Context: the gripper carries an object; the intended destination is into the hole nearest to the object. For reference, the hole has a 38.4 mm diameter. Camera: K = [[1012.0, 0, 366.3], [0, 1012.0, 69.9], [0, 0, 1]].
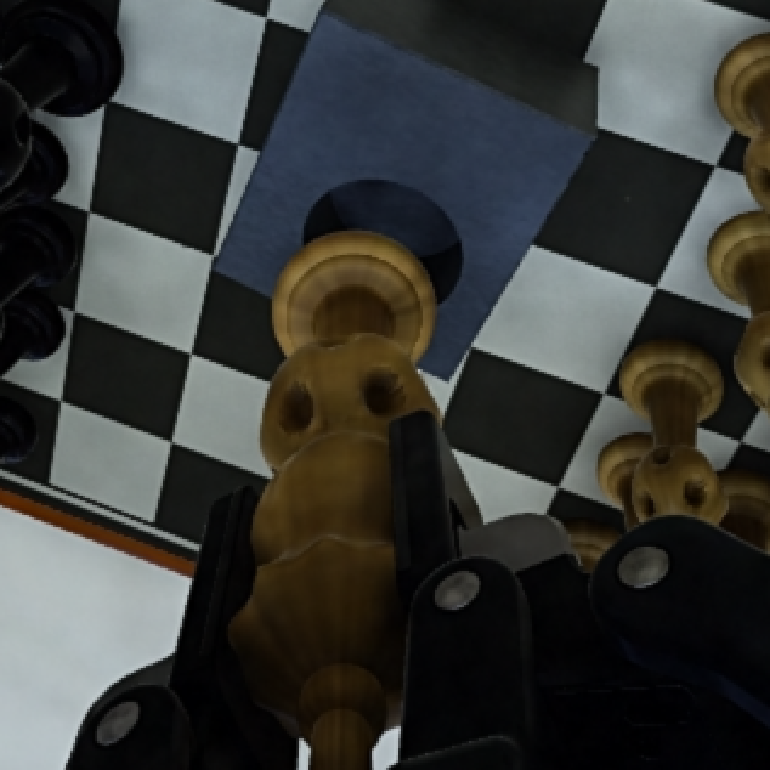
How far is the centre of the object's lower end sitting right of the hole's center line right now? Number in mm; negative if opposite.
-1.5
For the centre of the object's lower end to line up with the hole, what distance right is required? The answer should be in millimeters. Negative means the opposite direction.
+1.5
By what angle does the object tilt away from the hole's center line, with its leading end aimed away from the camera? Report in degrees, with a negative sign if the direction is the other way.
+16
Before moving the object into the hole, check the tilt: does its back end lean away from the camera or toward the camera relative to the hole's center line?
Toward
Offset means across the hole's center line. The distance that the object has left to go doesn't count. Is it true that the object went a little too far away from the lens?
Yes
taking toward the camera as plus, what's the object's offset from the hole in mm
-1.4 mm
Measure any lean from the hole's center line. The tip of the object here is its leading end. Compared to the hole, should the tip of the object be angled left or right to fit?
Right.
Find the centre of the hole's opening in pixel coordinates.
x=381, y=251
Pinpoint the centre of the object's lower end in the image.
x=354, y=304
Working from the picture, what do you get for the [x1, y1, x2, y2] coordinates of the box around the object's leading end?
[273, 228, 434, 379]
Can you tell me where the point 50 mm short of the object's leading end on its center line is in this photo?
x=352, y=427
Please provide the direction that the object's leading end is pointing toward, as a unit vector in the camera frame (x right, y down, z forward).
[0.00, -0.19, 0.98]
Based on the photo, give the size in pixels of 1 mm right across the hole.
4.3
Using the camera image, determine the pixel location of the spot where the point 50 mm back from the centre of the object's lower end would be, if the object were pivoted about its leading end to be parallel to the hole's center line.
x=288, y=478
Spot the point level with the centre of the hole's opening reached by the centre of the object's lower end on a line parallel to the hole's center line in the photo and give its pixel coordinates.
x=373, y=253
